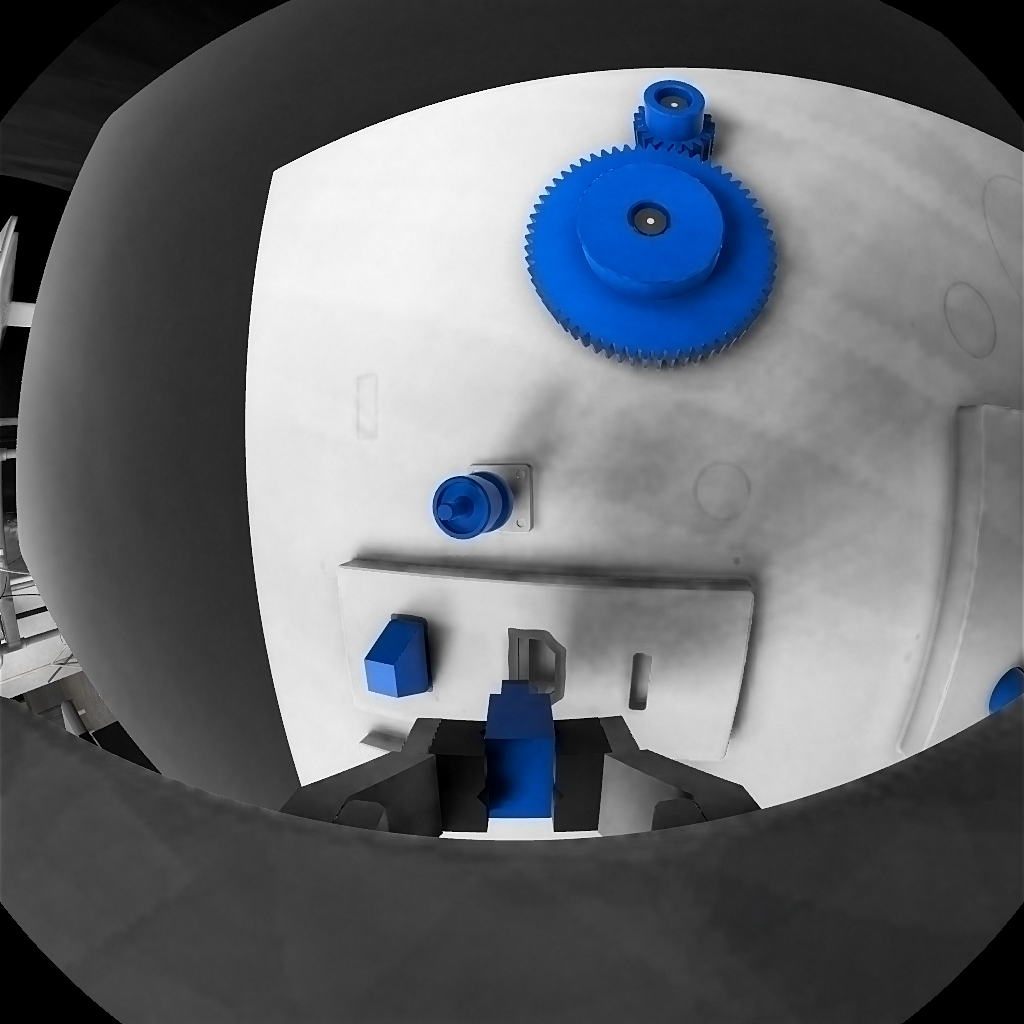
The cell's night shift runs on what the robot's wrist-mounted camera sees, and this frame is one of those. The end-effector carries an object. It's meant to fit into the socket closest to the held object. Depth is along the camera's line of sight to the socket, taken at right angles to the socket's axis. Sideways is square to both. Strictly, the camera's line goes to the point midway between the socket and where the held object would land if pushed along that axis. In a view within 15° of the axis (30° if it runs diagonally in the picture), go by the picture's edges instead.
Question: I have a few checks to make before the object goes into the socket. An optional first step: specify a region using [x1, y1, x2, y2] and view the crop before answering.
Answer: [380, 560, 620, 800]
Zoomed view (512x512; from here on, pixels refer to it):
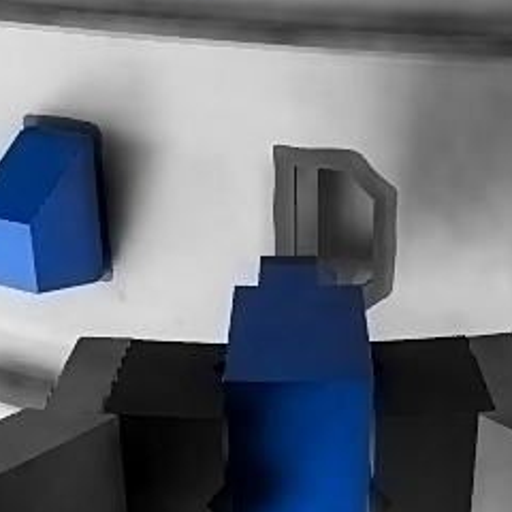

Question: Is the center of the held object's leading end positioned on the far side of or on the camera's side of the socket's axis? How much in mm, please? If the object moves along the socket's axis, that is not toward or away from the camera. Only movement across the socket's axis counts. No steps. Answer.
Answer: far side, 2.2 mm

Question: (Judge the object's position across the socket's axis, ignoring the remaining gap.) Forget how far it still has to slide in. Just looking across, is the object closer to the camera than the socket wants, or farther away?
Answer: farther away

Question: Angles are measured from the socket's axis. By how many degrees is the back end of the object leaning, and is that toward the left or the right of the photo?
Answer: 15°, toward the right.

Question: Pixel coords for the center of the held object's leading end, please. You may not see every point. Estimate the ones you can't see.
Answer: (298,319)

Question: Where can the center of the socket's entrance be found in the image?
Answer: (333,237)

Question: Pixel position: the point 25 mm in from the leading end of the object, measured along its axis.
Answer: (299,466)

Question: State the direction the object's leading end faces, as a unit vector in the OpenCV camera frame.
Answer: [0.02, -0.13, 0.99]

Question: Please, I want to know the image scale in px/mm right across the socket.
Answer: 8.1

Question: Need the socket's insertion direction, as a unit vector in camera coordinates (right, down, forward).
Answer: [0.29, -0.12, 0.95]

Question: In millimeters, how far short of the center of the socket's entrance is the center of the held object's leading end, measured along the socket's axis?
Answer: 15.8 mm

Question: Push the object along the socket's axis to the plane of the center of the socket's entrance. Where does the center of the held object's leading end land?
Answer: (334,254)

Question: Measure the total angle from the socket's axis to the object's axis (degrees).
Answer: 16°

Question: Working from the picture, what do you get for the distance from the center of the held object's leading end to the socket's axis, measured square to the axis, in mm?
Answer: 2.4 mm
